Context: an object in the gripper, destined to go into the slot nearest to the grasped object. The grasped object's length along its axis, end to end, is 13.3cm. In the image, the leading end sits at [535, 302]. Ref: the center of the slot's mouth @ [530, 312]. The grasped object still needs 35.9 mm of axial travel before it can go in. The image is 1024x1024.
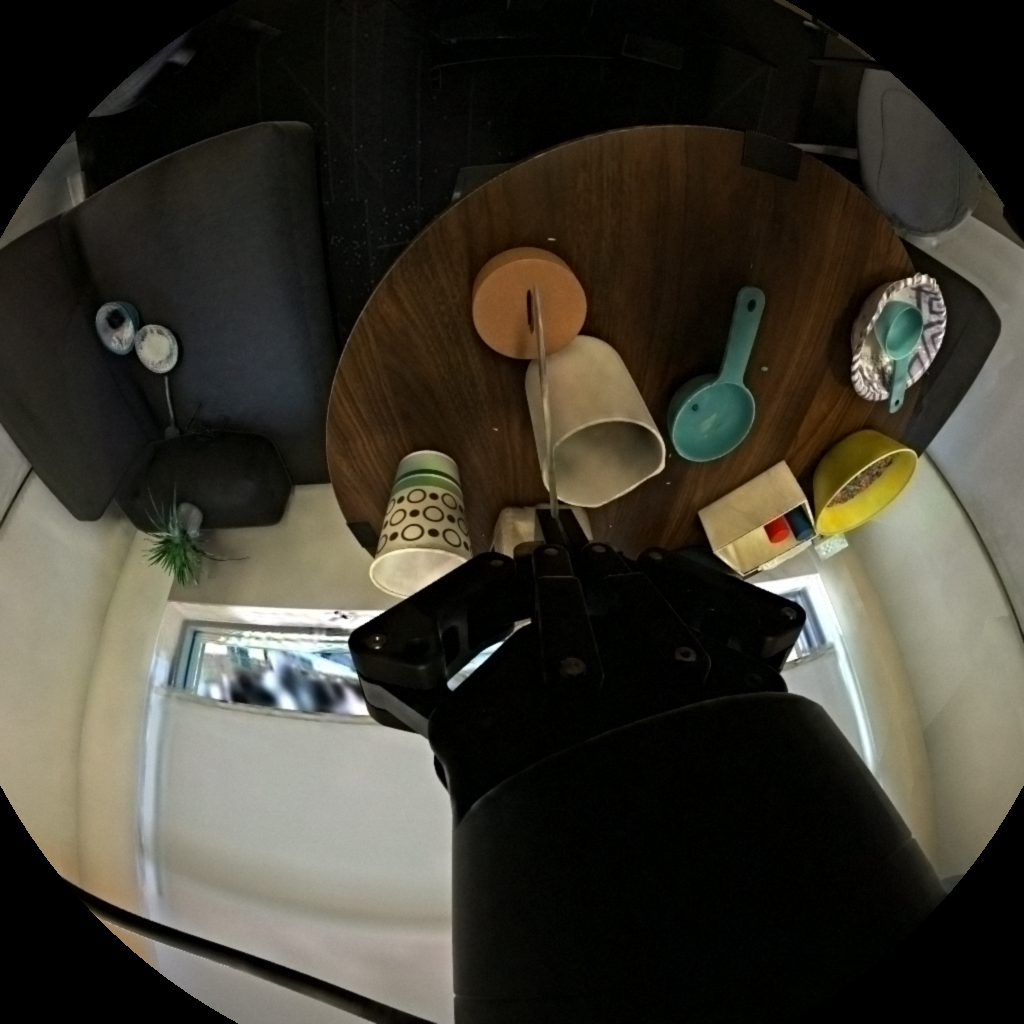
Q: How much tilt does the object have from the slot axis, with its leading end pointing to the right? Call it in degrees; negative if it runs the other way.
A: +9
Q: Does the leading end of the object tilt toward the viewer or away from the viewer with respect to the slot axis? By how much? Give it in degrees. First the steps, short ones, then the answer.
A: Leading end at [535, 302]
50 mm back along its center line: [543, 382]
If it were straight, that would be at [551, 349]
The difference has a component of 35.6 px away from the viewer
At about 1.85 px/mm, that's 35.6 / 1.85 = 19.2 mm
Its rear end leans asin(19.2 / 50) = 23° that way, so its leading end points toward the viewer
=> 23° toward
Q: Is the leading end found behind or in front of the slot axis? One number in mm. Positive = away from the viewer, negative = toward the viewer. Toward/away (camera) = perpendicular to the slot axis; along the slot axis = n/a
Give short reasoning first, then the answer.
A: Leading end at [535, 302], slot at [530, 312]
Gap along the axis ≈ 35.9 mm
Pushed straight in, it lands at [527, 279]
Its miss has a component of 32.1 px toward the viewer
Scale that way ≈ 1.45 px/mm
Offset = 32.1 / 1.45 = 22.1 mm
=> -22.1
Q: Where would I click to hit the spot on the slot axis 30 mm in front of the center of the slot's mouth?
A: [537, 334]
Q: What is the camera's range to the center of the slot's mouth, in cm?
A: 25.9 cm
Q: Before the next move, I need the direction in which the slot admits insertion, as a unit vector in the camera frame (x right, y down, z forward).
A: [-0.09, -0.80, 0.59]
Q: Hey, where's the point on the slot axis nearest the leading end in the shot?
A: [538, 338]
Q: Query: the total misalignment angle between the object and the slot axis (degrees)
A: 24
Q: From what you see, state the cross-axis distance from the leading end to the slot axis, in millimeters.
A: 22.6
